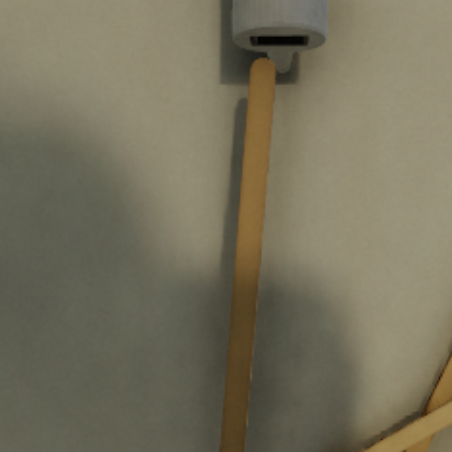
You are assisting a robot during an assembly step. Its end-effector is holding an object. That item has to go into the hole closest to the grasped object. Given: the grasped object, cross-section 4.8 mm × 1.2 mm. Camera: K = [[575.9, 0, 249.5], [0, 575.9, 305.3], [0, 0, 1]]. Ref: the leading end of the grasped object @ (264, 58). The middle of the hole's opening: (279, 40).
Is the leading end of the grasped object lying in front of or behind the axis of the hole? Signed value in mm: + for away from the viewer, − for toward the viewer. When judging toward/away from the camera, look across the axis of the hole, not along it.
0.6
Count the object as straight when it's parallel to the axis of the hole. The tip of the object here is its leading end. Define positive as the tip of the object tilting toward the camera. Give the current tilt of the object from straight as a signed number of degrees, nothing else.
-4
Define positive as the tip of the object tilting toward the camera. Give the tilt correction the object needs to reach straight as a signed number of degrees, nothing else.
4
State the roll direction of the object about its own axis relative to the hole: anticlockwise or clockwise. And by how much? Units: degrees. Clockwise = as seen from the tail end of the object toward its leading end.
Hard to tell from this view: probably between 10° clockwise and 24° anticlockwise. A closer look or another angle would help.
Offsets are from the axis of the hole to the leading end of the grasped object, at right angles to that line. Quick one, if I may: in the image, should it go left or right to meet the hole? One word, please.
right
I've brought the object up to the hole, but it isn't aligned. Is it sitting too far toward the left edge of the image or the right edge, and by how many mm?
The left edge, 2.7 mm
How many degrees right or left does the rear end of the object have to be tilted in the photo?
4° right.
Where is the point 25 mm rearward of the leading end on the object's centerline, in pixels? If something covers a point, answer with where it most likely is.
(253, 196)
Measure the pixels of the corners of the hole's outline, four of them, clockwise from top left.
(254, 36), (303, 36), (303, 44), (256, 44)
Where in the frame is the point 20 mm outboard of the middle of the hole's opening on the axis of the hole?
(276, 154)
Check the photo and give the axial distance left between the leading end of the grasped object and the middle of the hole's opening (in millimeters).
3.0
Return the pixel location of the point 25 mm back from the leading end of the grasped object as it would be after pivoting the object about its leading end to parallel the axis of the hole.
(261, 197)
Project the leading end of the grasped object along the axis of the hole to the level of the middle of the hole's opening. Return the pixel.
(264, 41)
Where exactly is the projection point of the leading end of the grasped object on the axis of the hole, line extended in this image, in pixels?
(278, 58)
